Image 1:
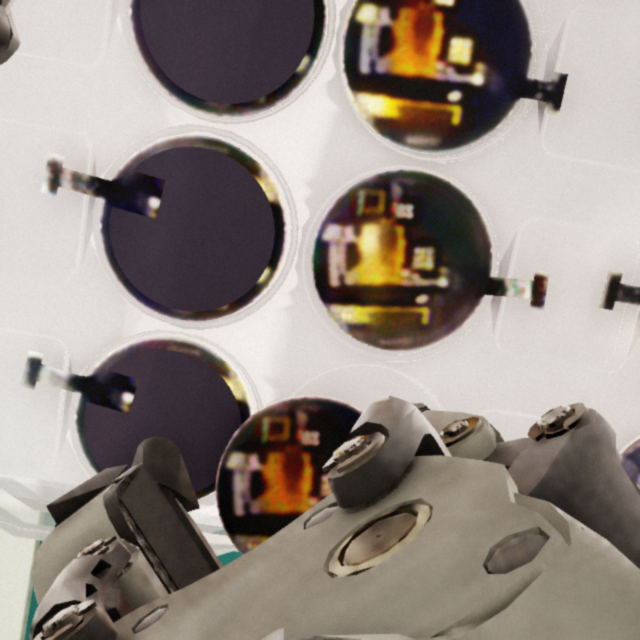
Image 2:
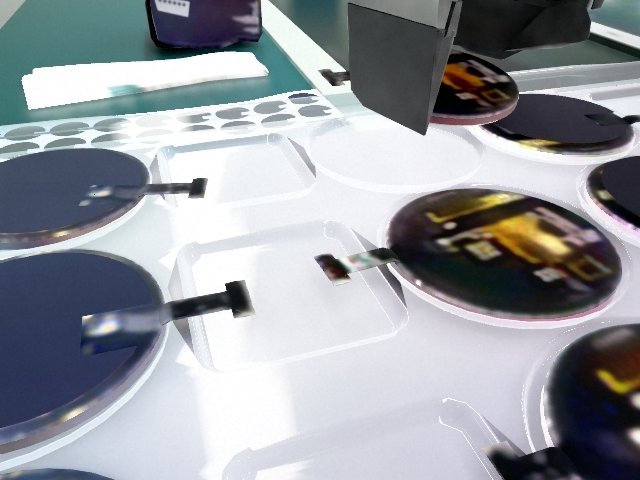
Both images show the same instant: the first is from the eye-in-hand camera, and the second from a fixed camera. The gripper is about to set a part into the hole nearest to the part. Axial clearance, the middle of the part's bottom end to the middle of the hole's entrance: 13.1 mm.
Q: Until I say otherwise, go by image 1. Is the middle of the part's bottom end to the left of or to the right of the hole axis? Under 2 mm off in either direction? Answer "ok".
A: Left

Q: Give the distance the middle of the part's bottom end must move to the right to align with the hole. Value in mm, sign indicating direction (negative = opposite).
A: 14.2

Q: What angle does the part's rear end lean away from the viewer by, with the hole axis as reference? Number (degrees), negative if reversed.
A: -9

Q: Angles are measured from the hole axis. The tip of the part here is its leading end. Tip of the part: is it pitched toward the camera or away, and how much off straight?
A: Away, 9°

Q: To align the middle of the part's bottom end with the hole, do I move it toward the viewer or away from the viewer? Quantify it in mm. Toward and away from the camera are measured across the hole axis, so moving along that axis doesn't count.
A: Toward, 0.9 mm

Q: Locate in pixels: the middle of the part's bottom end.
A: (309, 487)

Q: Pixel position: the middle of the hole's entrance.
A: (361, 454)

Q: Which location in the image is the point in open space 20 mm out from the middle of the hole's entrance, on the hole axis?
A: (369, 486)

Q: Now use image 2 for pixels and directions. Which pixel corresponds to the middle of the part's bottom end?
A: (433, 86)

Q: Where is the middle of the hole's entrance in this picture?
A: (394, 143)

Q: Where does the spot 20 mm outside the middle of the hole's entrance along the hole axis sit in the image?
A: (400, 71)

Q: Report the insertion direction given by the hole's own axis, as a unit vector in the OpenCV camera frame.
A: [0.00, 0.83, 0.55]

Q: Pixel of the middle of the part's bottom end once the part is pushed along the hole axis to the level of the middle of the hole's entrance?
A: (428, 130)

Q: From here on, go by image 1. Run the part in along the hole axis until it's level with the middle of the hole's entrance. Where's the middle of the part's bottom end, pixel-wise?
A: (308, 466)
